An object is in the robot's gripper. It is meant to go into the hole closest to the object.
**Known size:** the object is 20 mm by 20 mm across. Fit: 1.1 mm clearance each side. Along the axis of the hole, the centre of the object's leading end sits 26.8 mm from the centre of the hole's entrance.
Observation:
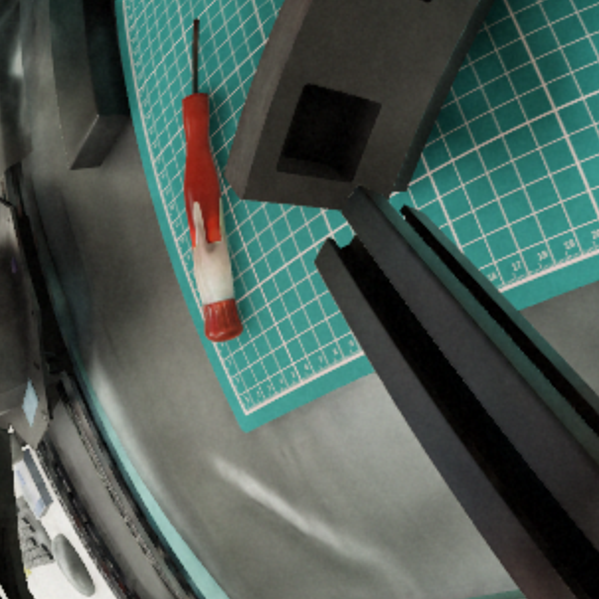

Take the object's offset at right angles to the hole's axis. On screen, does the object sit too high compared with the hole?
No

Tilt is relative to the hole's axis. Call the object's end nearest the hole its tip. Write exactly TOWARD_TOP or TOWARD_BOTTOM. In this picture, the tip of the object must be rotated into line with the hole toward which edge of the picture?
TOWARD_BOTTOM

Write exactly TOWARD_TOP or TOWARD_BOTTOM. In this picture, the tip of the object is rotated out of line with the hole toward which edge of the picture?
TOWARD_TOP

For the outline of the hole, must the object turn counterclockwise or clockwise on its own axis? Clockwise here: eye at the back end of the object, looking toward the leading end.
counterclockwise

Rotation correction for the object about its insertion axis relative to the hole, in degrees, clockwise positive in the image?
-10

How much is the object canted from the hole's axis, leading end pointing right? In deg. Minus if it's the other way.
+6

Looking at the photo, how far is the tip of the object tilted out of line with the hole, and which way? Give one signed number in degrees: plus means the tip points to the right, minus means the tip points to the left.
6°

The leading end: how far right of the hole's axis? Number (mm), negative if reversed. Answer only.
-6

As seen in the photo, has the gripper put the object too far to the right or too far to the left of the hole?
It has put it too far to the left.

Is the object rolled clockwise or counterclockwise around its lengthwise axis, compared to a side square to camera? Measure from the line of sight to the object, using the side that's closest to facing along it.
counterclockwise
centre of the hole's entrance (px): (329, 135)
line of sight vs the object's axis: 36 deg
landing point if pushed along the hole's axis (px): (327, 199)
